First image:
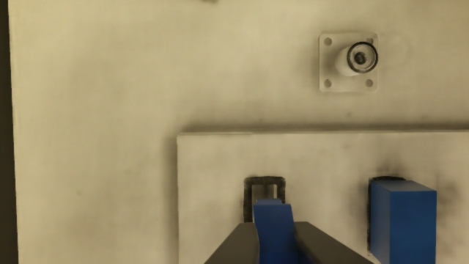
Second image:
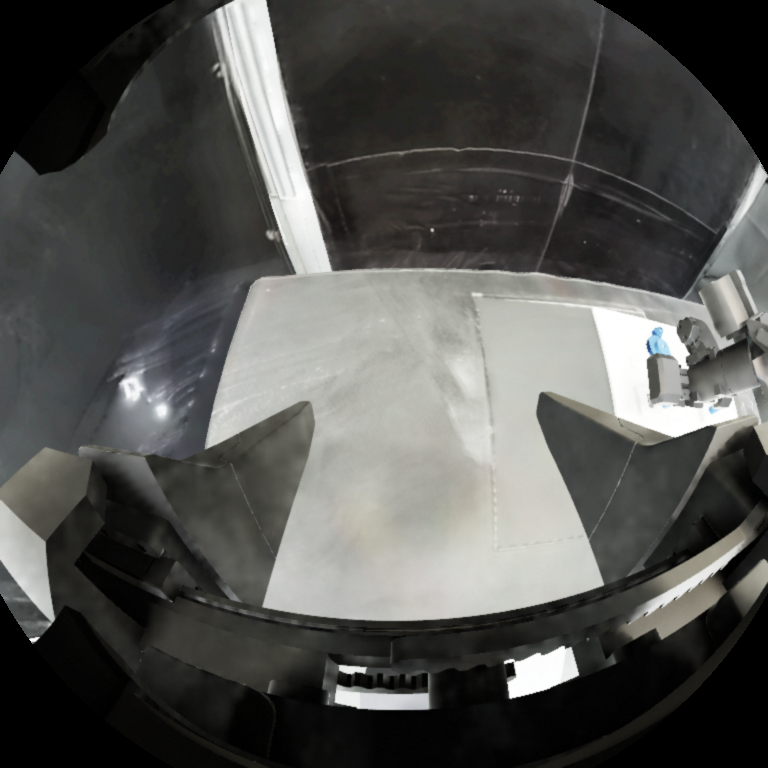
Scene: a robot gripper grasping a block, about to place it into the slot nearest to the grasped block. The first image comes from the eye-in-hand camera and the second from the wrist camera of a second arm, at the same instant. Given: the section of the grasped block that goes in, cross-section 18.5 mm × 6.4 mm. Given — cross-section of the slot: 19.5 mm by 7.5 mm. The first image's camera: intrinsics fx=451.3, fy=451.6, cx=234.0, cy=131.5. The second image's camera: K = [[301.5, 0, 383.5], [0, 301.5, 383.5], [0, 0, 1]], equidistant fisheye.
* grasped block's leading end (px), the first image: (268, 231)
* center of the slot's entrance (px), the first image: (264, 217)
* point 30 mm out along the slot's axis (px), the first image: (274, 251)
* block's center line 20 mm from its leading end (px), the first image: (275, 261)
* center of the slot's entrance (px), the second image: (650, 400)
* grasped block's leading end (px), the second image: (653, 400)
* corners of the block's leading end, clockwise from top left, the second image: (651, 394), (653, 394), (655, 405), (653, 405)
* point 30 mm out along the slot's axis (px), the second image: (661, 393)
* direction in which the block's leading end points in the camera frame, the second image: [0.09, 0.37, 0.92]
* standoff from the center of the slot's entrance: 7.6 mm
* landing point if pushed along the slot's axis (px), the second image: (650, 402)
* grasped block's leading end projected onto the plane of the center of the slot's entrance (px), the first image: (266, 223)
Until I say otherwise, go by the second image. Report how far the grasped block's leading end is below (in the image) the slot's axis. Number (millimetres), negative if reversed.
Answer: +1.9
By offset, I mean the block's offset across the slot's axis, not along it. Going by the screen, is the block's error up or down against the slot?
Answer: The error is down on the screen.
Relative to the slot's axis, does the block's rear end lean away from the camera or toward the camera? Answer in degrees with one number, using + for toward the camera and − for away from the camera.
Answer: +2
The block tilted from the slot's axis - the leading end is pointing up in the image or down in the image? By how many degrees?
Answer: up, 3°
